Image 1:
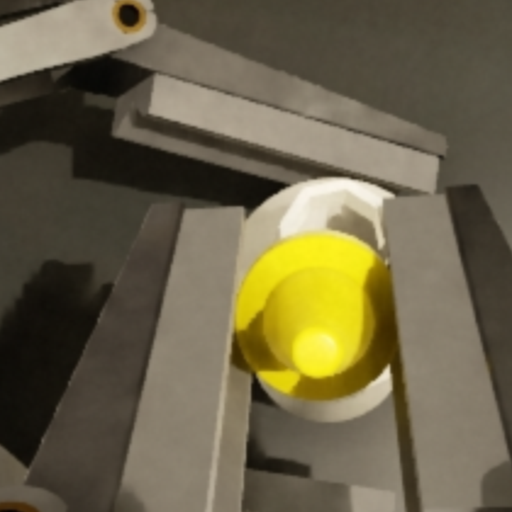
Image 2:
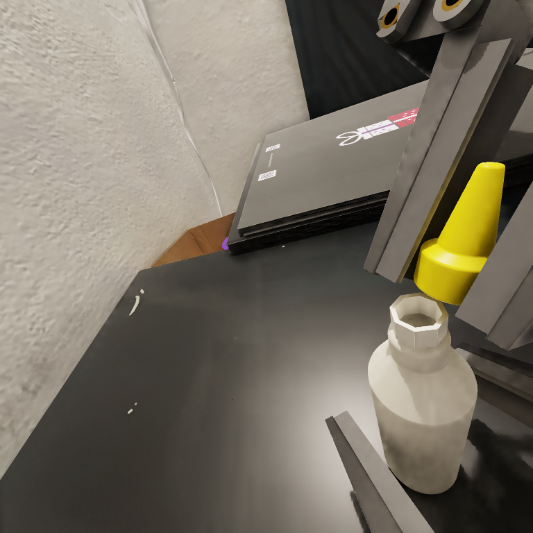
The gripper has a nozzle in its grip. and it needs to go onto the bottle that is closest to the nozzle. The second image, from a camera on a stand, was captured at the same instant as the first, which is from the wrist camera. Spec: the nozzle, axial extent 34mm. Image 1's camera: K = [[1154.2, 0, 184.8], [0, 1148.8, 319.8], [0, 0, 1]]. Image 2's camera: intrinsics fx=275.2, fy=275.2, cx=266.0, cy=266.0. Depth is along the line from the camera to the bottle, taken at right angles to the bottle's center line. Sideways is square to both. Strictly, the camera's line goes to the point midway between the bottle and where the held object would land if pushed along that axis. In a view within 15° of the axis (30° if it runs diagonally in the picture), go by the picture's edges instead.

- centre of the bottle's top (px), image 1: (336, 234)
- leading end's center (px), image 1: (318, 306)
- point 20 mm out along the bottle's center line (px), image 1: (340, 197)
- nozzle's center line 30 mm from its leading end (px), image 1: (317, 346)
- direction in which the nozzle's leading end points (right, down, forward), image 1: [0.12, -0.15, 0.98]
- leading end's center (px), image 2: (451, 286)
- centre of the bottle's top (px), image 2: (417, 310)
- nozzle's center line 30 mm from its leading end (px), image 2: (486, 181)
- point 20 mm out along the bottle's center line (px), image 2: (417, 259)
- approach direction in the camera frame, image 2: [0.32, 0.75, 0.57]
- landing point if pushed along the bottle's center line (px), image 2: (450, 296)
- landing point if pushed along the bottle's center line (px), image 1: (318, 312)
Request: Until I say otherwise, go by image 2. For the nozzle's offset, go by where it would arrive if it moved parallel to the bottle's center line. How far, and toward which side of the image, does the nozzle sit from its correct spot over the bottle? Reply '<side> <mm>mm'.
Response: right 8mm
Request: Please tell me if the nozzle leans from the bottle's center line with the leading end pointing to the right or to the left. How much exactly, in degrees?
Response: left, 10 deg
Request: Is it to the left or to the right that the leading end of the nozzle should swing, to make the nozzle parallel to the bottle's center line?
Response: right
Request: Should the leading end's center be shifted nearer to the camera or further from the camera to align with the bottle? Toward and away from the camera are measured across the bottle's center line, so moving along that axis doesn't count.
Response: nearer
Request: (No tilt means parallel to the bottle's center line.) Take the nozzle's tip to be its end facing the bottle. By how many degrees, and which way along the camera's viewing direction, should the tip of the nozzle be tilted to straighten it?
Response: 13° away from the camera
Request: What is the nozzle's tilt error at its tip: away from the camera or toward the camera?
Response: The tip is off by 13° toward the camera.
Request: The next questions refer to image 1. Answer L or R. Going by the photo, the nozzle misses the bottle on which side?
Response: L
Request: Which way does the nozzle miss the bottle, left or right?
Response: left
